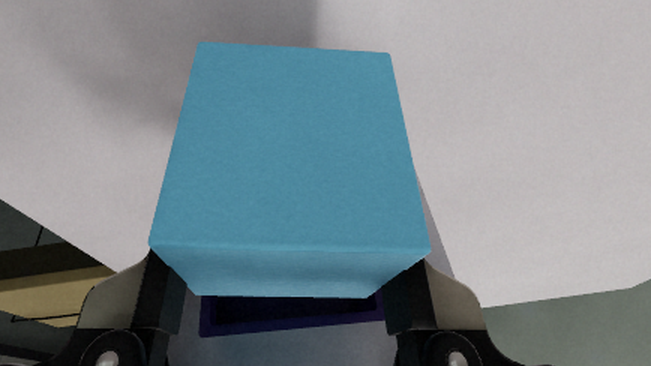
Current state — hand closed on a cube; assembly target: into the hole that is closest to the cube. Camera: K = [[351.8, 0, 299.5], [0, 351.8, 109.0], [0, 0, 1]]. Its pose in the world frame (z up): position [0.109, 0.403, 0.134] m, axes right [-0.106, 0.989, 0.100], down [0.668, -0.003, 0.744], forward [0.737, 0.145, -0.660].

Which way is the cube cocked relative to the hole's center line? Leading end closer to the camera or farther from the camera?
Farther

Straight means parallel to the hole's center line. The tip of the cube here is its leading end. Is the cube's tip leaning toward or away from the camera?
It's leaning away from the camera.

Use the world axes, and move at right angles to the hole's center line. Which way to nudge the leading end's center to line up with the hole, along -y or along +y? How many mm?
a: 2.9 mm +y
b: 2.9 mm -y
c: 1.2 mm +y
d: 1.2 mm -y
a

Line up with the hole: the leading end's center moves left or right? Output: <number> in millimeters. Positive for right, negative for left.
3.6

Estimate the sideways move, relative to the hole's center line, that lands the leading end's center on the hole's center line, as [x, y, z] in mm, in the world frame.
[0.0, 2.9, 3.4]

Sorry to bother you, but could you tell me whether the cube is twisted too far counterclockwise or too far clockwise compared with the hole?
Clockwise

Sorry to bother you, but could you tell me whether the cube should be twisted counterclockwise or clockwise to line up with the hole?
Counterclockwise

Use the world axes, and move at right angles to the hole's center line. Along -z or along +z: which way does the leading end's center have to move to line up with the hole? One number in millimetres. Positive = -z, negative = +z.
-3.4
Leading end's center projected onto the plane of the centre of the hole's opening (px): [282, 226]
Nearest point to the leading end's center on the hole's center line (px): [292, 218]
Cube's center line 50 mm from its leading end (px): [292, 146]
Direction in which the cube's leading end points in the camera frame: [-0.08, 0.59, 0.80]
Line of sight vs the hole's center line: 23.1°

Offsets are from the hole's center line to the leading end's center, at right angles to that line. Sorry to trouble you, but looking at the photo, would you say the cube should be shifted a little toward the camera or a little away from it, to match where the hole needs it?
toward

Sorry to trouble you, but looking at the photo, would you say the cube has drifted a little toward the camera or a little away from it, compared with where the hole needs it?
away

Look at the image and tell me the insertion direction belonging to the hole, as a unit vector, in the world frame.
[1.00, 0.00, 0.00]
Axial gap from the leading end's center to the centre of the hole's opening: 14.1 mm
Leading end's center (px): [284, 211]
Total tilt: 5.9°
